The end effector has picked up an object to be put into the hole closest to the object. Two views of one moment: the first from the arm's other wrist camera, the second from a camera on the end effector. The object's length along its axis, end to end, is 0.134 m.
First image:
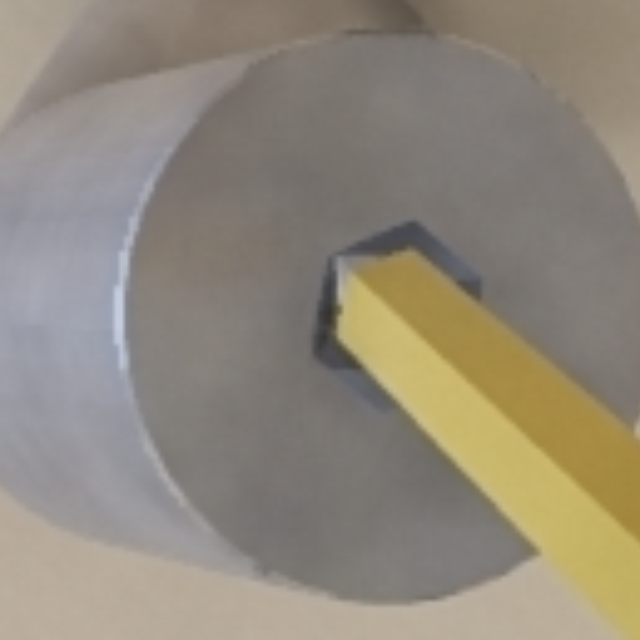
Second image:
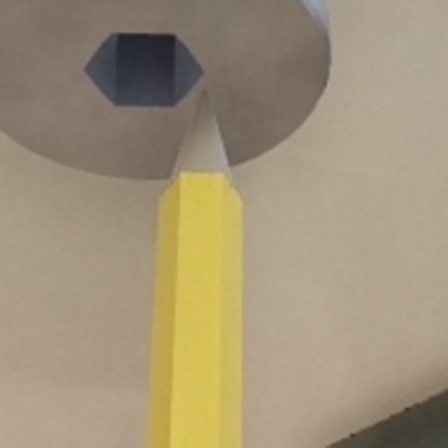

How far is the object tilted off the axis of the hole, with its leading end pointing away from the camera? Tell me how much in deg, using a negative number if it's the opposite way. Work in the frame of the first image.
9

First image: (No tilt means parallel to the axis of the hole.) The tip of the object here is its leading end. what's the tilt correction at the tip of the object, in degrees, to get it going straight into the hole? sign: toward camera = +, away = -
+9°

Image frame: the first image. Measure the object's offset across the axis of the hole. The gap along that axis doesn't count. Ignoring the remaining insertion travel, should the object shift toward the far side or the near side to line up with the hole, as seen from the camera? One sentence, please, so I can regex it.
It should shift toward the far side.

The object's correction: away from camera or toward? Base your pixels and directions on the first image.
Away from the camera.

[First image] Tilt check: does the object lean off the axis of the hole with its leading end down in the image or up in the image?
Up

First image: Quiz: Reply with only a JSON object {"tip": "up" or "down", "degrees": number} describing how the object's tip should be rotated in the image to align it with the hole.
{"tip": "down", "degrees": 12}

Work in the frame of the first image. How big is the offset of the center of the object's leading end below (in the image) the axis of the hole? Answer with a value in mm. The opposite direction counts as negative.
-3.6

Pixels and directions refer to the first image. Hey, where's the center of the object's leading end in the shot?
(342, 260)

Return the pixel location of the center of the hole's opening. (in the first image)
(398, 316)

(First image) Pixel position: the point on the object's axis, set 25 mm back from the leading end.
(432, 345)

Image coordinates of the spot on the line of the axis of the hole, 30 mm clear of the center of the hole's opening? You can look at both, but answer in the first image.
(594, 318)

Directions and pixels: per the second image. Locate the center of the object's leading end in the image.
(204, 93)

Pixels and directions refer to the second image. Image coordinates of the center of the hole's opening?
(143, 71)

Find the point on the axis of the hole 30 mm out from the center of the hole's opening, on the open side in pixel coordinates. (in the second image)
(135, 330)

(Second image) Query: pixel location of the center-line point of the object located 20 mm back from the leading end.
(200, 229)

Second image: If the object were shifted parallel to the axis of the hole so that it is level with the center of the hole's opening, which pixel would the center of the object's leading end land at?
(204, 70)

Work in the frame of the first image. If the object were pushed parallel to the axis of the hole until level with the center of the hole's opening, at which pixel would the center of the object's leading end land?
(326, 261)

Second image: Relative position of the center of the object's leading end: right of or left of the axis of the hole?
Right

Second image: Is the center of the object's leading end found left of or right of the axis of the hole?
Right

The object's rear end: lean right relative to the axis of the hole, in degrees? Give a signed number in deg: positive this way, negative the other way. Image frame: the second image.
-1
